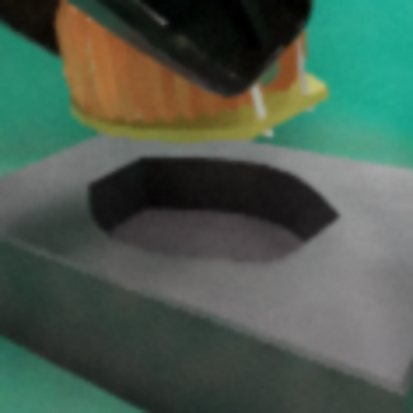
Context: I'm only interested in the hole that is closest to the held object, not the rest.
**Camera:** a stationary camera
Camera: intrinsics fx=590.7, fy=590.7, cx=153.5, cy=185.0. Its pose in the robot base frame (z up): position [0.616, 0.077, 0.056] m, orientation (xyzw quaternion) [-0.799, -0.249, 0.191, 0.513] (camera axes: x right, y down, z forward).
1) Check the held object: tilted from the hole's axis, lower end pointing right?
Yes
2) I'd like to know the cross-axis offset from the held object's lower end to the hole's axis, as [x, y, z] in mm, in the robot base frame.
[3.0, -0.8, 0.0]
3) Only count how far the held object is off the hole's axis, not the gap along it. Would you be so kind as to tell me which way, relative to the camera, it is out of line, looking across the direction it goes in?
Away from the camera
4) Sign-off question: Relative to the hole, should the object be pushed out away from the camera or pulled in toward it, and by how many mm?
In toward the camera, 2 mm
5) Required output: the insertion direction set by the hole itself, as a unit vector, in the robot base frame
[0.00, 0.00, -1.00]
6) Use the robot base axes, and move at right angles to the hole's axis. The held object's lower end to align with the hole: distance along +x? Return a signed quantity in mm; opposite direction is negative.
3
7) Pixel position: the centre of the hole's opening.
[204, 199]
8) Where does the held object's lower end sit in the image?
[186, 102]
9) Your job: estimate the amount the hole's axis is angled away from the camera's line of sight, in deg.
65
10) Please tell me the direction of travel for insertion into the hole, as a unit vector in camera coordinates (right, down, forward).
[0.05, 0.91, 0.40]
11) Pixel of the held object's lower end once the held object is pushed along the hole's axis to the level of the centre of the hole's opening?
[189, 192]
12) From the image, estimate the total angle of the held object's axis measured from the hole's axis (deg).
5
